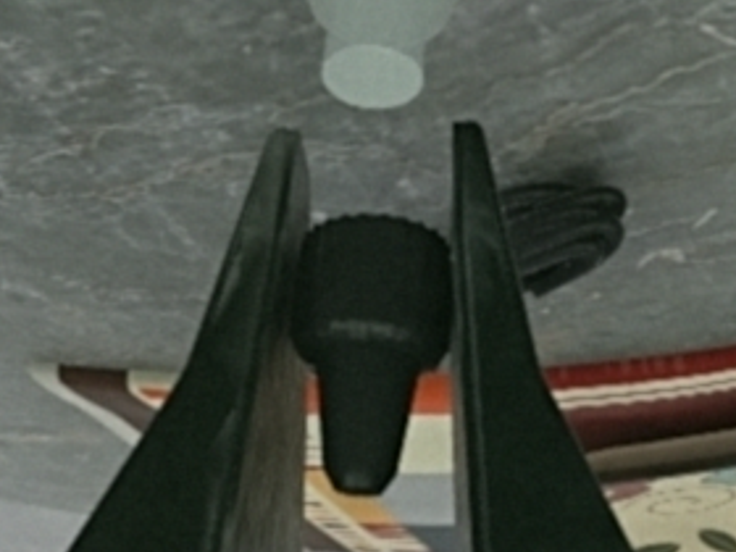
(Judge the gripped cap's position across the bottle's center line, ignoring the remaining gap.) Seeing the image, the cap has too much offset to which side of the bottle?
The right
